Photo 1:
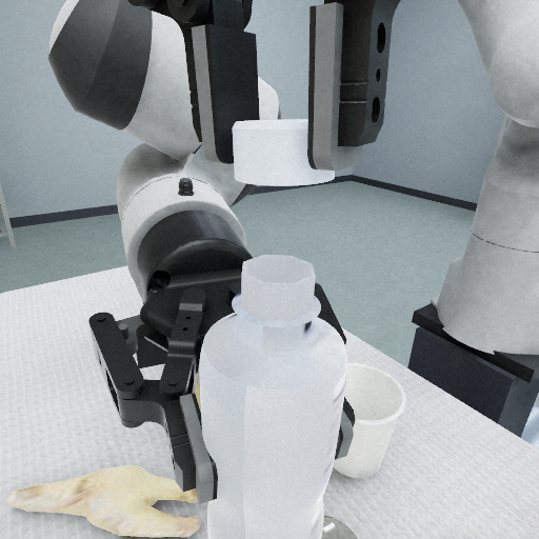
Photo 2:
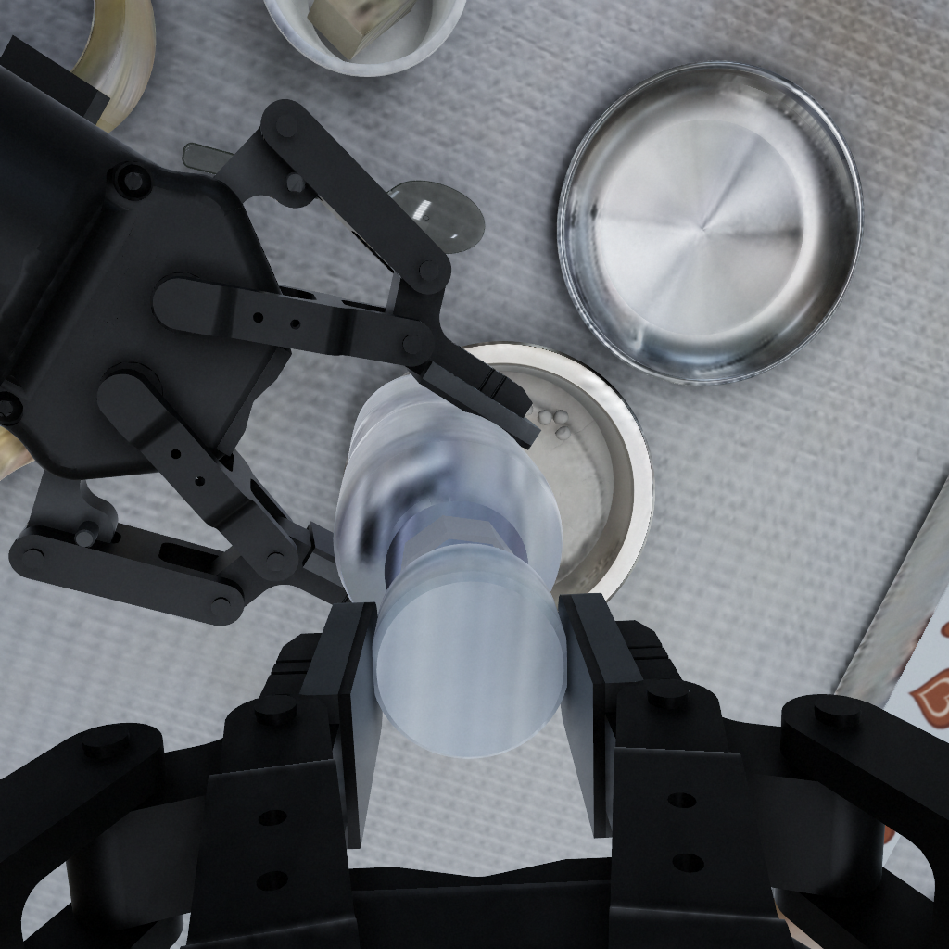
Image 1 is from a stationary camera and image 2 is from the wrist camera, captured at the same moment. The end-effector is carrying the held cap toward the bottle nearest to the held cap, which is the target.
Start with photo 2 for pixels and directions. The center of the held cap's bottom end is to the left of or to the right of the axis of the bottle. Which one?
left

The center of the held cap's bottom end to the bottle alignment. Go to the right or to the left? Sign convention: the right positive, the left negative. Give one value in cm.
0.06

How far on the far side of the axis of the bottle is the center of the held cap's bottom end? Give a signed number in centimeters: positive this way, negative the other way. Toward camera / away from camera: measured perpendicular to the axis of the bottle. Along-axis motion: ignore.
-0.34

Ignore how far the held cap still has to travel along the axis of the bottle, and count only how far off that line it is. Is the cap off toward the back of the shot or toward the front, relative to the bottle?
Toward the front

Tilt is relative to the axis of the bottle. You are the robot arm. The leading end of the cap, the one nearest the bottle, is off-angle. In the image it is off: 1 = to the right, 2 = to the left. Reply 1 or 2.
1
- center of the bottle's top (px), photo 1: (278, 268)
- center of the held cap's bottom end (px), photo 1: (284, 177)
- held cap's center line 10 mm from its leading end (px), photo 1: (284, 144)
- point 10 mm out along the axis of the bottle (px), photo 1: (279, 240)
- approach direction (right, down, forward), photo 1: [-0.03, 0.91, 0.41]
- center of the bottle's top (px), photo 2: (461, 591)
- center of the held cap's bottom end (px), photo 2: (468, 631)
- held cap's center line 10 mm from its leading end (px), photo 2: (469, 654)
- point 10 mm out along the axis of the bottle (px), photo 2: (466, 608)
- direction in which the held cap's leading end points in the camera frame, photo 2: [-0.03, -0.21, 0.98]
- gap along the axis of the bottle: 3.01 cm
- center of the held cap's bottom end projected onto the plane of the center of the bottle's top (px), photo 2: (455, 576)
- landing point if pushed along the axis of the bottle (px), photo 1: (280, 264)
